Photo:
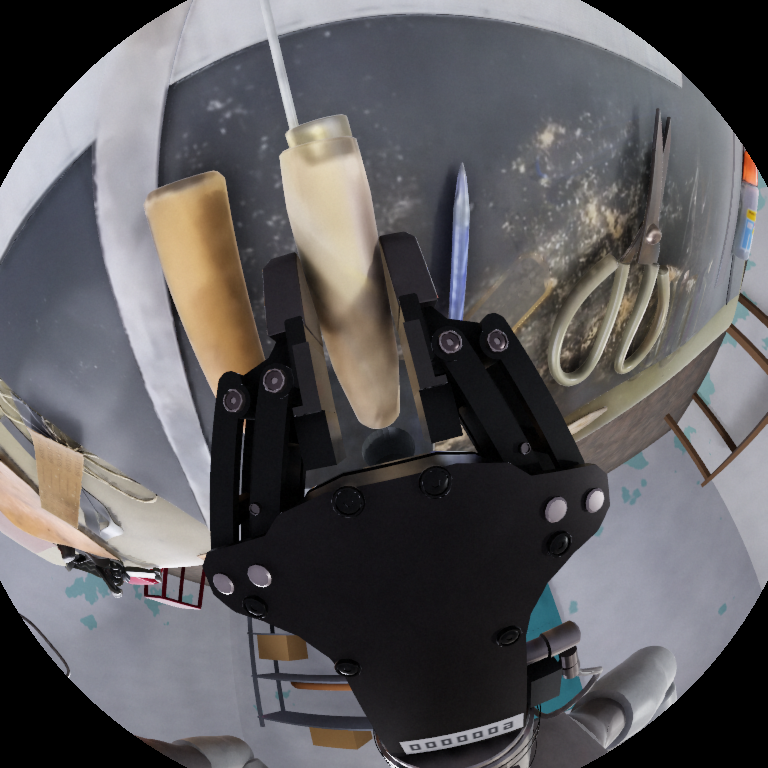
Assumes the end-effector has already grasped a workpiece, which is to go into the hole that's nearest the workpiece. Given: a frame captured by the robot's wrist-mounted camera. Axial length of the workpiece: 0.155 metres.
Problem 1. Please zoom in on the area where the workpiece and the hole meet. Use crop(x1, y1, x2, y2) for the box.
crop(240, 240, 540, 540)
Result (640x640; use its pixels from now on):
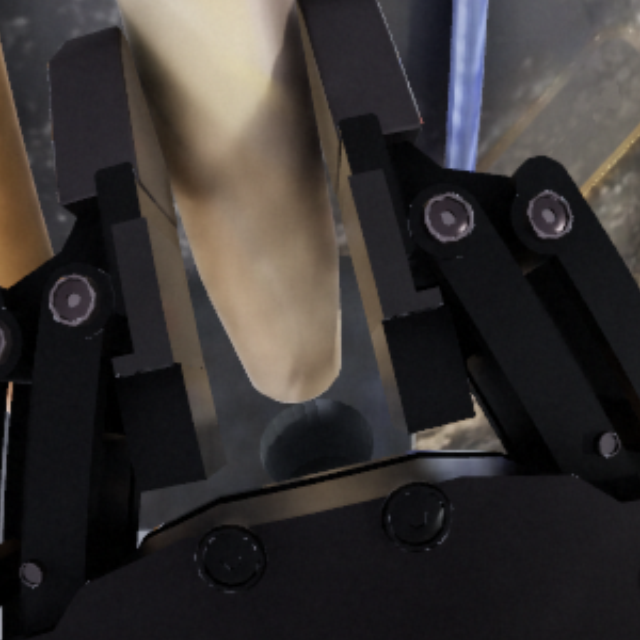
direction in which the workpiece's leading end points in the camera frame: [0.16, 0.71, 0.69]
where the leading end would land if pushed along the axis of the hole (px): (313, 435)
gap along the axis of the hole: 19 mm
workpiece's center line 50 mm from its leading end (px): (229, 113)
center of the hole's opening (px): (316, 444)
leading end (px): (297, 375)
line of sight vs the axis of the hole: 34°
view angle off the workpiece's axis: 41°
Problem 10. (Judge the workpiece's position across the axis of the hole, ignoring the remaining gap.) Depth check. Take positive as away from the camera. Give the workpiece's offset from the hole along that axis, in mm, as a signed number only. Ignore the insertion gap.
+2
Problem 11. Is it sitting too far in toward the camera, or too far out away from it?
Too far out away from it
